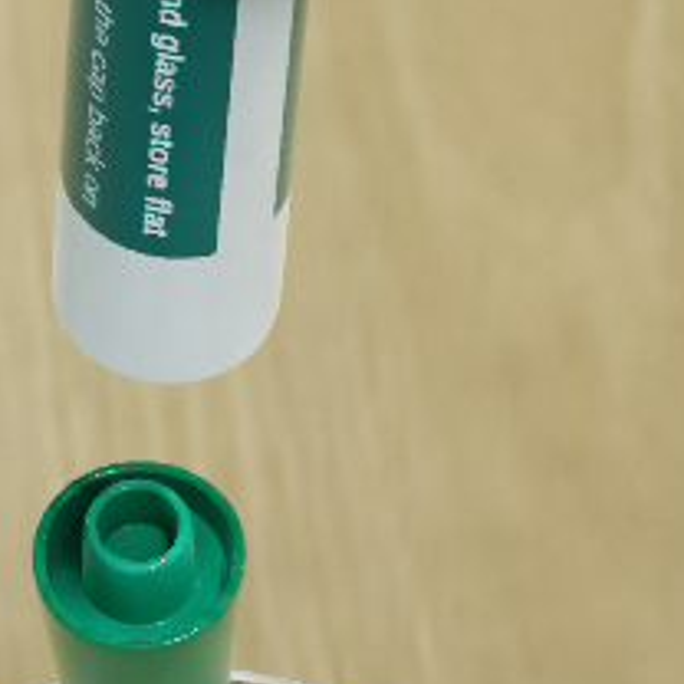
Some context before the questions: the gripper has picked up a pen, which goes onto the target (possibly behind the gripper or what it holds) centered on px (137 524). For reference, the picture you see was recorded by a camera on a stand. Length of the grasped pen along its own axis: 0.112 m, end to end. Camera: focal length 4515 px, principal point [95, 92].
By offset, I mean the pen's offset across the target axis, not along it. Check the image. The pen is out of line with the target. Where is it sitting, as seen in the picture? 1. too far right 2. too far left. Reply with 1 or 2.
1

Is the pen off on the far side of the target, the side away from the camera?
Yes

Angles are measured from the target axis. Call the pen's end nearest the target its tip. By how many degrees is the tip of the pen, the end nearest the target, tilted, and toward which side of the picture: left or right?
4° to the left

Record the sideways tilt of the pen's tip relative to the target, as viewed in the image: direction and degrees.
Left, 4°

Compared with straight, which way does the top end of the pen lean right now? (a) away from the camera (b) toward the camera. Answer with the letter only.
a

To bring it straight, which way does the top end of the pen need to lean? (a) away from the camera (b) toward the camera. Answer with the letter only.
b

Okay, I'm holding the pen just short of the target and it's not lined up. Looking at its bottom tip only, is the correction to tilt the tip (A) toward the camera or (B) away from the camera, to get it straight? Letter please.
B
